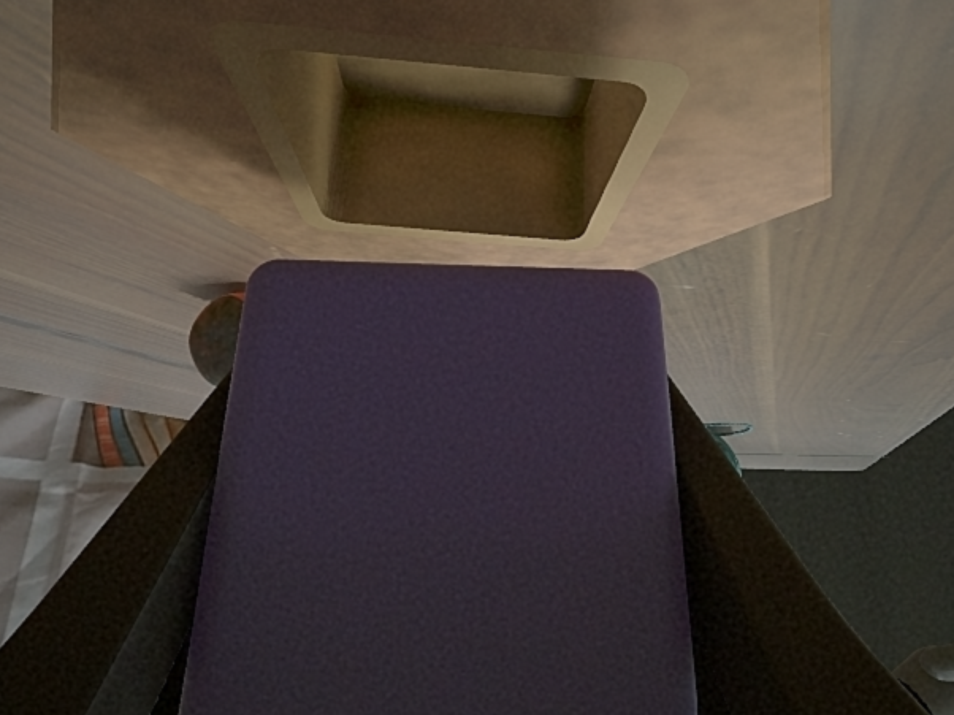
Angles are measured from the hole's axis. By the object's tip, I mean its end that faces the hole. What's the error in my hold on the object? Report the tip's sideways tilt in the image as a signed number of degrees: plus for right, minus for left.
-3.0°

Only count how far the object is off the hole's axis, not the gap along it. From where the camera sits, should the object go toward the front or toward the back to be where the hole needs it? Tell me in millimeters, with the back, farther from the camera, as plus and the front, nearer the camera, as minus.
-1 mm

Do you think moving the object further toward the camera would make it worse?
No

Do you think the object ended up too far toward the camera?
No

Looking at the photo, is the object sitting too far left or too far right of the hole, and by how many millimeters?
Too far right, 2 mm

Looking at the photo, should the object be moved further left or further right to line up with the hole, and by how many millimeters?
Further left, 2 mm

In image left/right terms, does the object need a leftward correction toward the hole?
Yes
